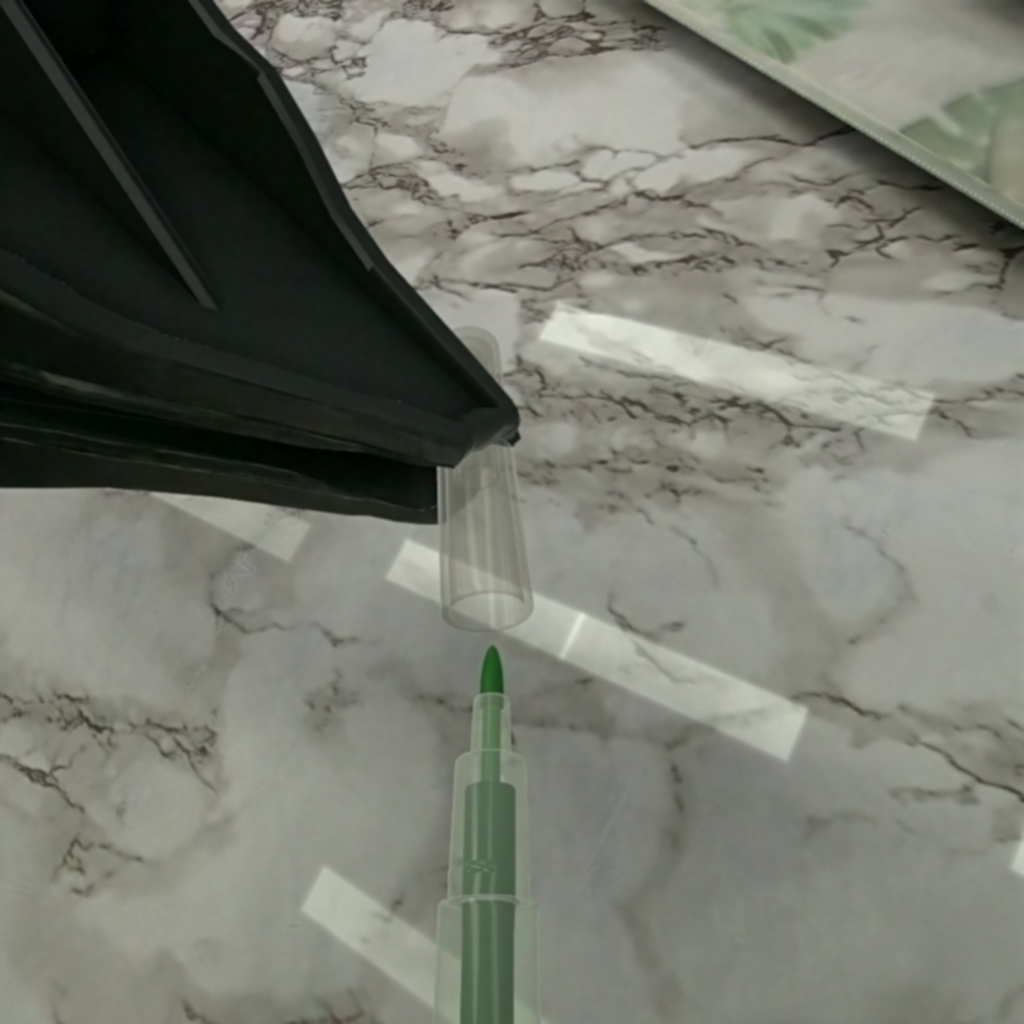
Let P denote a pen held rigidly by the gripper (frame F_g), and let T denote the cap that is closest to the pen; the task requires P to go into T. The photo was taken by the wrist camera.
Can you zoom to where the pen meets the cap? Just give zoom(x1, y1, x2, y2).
zoom(300, 540, 610, 850)
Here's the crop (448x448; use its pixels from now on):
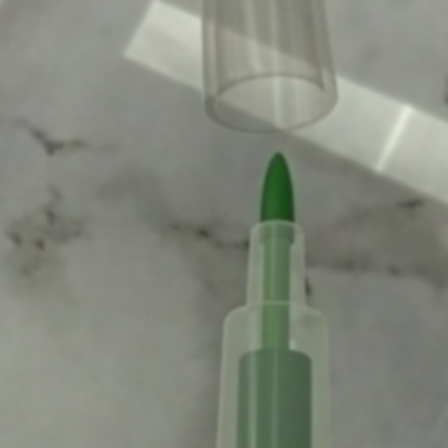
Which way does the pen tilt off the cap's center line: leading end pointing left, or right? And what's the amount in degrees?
5° right
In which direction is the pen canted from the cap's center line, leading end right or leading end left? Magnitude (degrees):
5° right
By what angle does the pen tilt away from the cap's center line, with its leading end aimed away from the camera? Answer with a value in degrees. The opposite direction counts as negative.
-1
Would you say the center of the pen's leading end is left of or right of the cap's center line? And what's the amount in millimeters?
0.3 mm right
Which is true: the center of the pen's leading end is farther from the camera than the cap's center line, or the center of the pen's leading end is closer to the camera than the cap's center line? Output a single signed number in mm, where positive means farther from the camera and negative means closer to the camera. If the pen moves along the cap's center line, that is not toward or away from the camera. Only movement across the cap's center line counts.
2.3
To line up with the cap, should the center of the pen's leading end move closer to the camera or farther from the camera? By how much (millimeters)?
2.3 mm closer
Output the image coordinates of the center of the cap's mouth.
(271, 104)
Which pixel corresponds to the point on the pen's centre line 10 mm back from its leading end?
(276, 277)
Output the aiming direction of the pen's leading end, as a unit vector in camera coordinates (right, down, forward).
[0.00, -0.84, 0.54]
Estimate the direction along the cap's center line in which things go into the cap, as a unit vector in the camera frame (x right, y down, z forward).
[-0.09, -0.83, 0.55]
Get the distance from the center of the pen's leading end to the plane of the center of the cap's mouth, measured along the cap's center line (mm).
3.0
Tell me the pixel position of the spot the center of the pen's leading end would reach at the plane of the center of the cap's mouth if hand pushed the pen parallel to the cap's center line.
(275, 117)
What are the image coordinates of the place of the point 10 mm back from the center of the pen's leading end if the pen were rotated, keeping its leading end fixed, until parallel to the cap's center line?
(288, 275)
